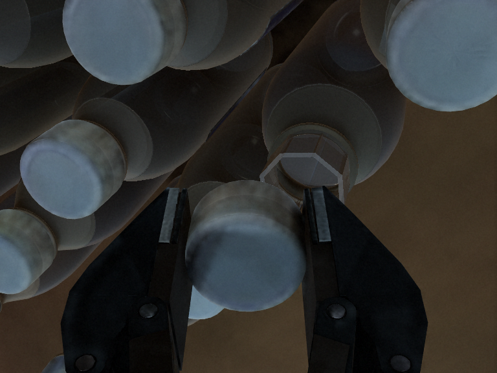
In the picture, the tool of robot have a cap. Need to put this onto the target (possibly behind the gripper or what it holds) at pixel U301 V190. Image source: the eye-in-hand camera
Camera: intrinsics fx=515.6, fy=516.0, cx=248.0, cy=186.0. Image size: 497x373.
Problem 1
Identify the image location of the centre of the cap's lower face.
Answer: (247, 228)

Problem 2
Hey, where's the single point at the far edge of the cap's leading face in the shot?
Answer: (230, 271)

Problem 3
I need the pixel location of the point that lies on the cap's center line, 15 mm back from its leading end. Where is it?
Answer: (245, 260)

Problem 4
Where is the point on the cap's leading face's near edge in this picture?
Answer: (266, 181)

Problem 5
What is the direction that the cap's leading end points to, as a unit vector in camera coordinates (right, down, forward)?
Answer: [0.03, -0.48, 0.88]

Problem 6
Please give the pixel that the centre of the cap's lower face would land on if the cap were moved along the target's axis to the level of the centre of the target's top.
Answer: (262, 199)

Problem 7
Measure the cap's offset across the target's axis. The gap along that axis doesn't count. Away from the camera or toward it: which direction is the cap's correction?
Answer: Toward the camera.

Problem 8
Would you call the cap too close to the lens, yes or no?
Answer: No

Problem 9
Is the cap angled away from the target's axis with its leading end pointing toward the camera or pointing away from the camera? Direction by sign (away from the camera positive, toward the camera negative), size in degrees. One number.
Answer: +6

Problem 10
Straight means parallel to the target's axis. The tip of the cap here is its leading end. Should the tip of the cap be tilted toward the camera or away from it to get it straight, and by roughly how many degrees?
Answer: Toward the camera, 6°

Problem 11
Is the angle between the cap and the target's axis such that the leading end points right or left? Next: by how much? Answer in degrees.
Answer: Left, 14°

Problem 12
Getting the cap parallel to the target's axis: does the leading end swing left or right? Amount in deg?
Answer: Right, 14°

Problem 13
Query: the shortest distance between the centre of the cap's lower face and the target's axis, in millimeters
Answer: 13 mm
